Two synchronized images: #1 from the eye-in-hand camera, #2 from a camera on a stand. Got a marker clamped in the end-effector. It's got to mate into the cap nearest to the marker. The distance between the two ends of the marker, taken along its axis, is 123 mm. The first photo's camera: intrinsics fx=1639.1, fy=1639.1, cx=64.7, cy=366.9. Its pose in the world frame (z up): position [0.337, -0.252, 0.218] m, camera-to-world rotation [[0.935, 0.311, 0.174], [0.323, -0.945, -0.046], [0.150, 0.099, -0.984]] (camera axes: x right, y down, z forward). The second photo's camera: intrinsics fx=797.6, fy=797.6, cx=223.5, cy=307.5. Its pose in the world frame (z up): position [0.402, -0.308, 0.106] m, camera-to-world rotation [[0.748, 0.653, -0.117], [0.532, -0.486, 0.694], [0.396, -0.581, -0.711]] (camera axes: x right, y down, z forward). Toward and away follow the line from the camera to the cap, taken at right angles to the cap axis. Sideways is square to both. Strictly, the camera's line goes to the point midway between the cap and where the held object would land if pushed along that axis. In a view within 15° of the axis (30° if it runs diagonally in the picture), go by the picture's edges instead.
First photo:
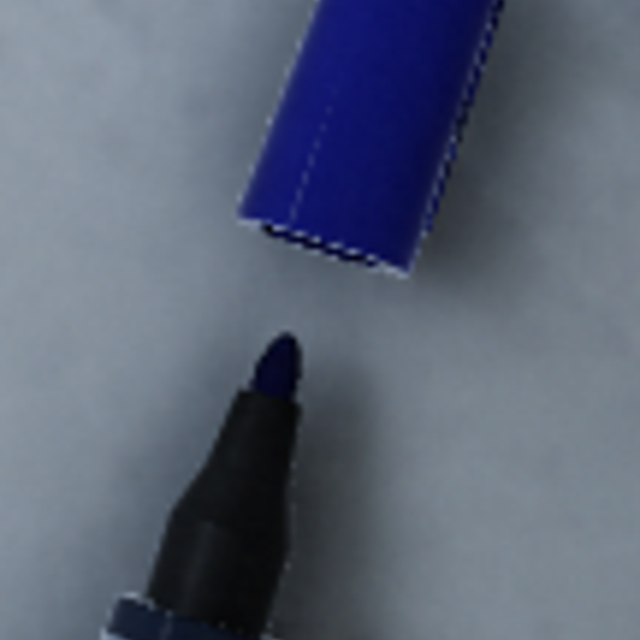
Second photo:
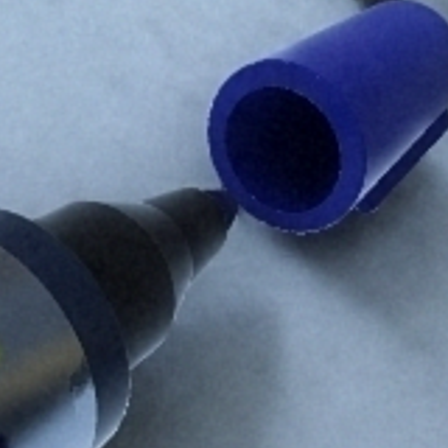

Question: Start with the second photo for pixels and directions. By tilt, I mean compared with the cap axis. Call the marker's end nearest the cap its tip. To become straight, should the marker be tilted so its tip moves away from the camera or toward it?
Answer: It should be tilted so its tip moves toward the camera.

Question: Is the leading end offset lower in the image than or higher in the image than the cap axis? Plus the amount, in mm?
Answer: lower, 1 mm

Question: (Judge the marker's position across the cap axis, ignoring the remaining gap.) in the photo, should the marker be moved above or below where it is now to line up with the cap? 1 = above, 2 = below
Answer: 1

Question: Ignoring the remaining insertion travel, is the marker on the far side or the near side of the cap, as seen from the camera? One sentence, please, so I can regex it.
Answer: It is on the far side.

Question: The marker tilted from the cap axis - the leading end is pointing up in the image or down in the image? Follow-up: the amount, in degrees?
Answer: down, 2 degrees

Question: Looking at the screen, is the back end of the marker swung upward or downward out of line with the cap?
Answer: upward
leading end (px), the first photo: (290, 332)
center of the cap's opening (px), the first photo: (320, 247)
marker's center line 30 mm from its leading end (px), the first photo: (204, 616)
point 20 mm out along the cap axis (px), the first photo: (255, 434)
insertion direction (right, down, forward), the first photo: [0.32, -0.95, -0.05]
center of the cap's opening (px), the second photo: (280, 151)
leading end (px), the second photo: (230, 200)
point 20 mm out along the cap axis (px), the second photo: (168, 233)
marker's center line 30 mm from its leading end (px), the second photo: (22, 333)
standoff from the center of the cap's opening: 9 mm
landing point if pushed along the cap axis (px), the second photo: (276, 166)
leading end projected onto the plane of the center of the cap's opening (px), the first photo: (319, 247)
